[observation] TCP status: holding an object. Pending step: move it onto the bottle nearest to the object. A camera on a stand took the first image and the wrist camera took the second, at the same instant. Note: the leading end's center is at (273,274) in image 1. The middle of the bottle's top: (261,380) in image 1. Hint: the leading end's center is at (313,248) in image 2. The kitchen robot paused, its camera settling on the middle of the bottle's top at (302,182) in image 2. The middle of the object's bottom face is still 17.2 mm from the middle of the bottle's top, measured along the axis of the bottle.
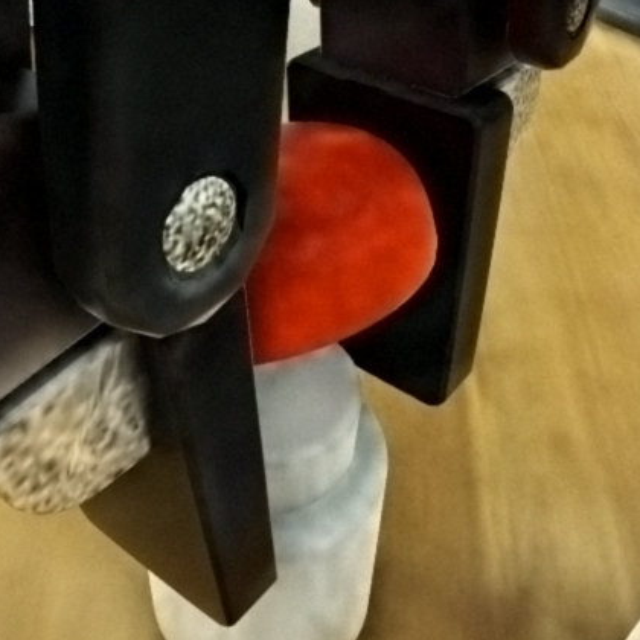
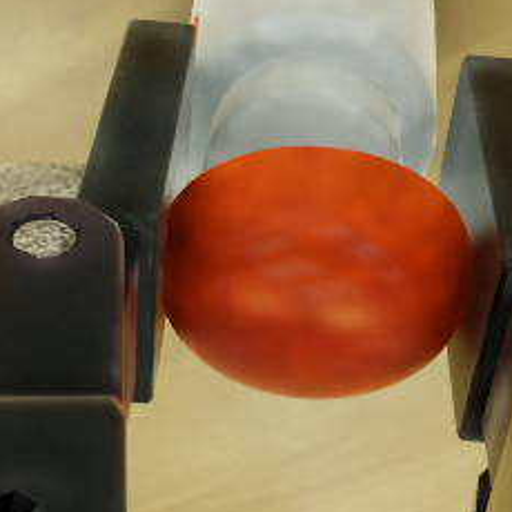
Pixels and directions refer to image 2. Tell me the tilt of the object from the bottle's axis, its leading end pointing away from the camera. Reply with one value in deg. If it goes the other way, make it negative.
-20
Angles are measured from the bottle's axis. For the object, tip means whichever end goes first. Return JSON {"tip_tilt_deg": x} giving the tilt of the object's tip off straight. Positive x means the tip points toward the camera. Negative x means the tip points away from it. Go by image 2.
{"tip_tilt_deg": 20}
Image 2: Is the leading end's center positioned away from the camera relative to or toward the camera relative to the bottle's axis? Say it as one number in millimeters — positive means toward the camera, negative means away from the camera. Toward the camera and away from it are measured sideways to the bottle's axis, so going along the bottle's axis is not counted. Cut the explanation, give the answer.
2
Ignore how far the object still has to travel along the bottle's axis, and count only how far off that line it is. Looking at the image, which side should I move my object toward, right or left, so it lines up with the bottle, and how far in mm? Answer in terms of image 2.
Left, 2 mm
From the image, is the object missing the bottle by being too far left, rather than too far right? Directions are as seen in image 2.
No
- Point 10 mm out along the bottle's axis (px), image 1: (262,312)
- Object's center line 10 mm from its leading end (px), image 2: (309,333)
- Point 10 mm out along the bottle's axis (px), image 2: (298,229)
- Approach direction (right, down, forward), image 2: [0.07, -0.51, 0.86]
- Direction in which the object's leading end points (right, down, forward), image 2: [0.08, -0.77, 0.63]
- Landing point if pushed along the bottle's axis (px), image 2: (317,164)
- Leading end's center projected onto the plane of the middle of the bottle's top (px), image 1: (269,399)
